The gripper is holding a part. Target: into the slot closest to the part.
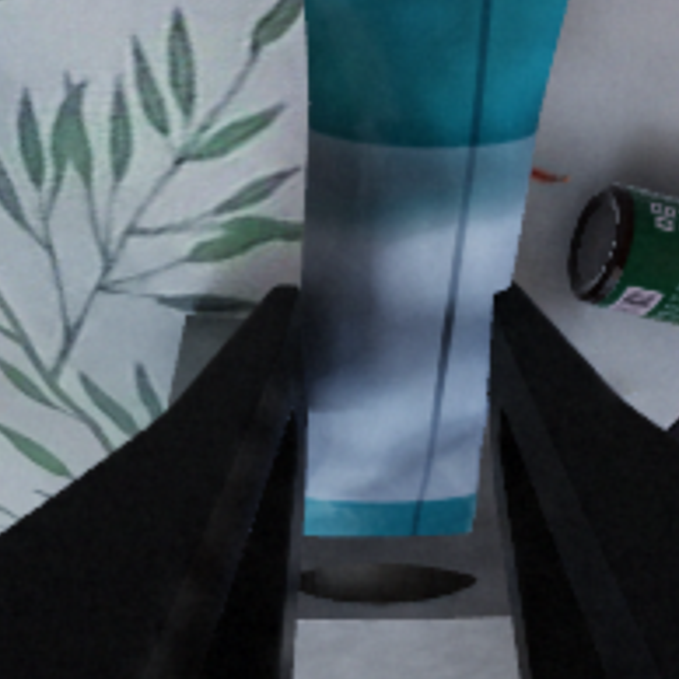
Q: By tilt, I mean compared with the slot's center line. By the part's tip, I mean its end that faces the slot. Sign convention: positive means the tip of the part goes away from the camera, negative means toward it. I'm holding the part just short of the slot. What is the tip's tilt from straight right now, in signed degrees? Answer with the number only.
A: 5

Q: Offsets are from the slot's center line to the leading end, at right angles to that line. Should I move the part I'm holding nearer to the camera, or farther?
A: I should move it farther.

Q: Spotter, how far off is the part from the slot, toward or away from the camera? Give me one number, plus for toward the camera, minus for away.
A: +2.9 mm

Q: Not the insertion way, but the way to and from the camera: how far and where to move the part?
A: 2.9 mm farther from the camera
